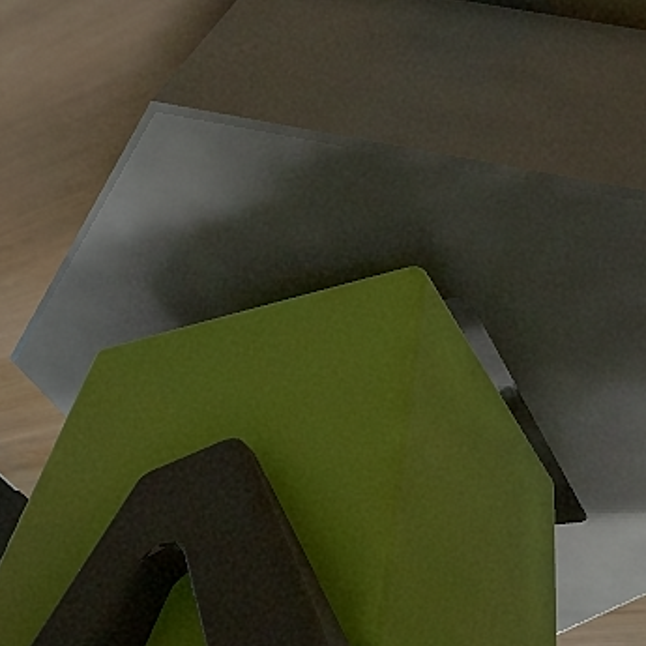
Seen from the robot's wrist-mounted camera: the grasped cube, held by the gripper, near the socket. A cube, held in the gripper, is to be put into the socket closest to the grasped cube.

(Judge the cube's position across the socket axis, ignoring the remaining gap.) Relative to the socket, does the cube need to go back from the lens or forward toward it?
Back from the lens, 12 mm.
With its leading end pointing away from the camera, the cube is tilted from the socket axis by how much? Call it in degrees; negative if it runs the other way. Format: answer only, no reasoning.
-2
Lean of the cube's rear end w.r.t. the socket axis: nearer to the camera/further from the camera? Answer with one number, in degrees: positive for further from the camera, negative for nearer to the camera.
2
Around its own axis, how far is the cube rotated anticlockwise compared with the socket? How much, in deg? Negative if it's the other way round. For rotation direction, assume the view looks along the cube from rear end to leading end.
-1
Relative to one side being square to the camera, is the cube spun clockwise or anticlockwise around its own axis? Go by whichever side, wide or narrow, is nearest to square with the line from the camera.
Anticlockwise
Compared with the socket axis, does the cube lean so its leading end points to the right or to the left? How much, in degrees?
7° left
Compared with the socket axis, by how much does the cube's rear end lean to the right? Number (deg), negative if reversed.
7
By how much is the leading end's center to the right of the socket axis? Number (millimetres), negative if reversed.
-9
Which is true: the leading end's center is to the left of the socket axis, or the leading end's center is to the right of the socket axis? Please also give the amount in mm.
9 mm left
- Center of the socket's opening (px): (384, 441)
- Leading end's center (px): (337, 417)
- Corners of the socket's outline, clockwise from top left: (171, 358), (466, 295), (590, 521), (326, 546)
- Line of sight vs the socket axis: 53°
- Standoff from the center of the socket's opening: 7 mm
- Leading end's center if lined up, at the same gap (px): (375, 474)
